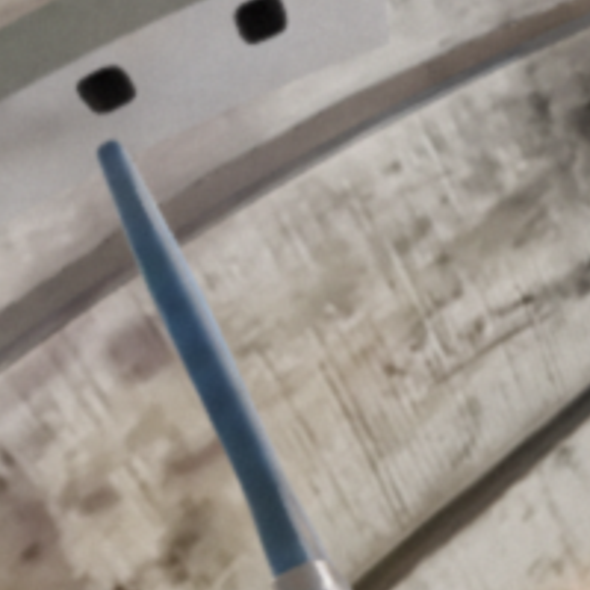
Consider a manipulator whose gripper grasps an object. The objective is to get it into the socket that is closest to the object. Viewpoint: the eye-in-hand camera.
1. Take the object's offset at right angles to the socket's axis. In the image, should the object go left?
No
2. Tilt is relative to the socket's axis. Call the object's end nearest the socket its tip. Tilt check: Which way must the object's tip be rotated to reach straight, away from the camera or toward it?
The tip must be rotated 12° toward the camera.
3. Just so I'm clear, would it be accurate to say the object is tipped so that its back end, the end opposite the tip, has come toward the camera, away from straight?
Yes
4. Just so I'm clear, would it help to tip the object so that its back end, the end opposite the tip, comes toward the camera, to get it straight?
No
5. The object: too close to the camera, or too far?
Too far
